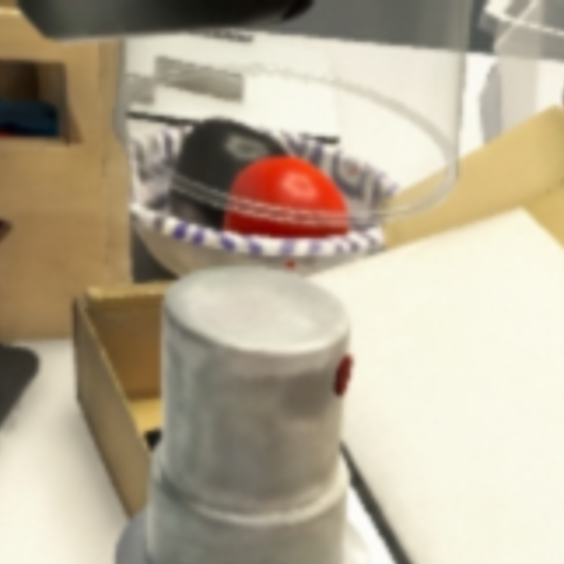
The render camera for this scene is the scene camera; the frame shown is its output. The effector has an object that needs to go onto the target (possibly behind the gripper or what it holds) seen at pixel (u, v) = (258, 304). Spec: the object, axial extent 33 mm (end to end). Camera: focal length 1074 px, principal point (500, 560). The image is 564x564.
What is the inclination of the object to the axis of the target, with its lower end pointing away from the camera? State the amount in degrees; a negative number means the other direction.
5
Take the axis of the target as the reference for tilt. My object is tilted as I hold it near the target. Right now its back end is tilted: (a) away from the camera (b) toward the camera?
b
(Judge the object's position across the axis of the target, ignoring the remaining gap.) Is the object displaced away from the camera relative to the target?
No
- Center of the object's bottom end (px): (291, 143)
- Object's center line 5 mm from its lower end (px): (296, 81)
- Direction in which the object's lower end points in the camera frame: [-0.21, 0.71, 0.67]
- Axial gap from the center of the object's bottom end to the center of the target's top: 17.1 mm
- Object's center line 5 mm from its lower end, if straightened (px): (296, 79)
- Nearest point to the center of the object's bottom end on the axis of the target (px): (268, 120)
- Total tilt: 5°
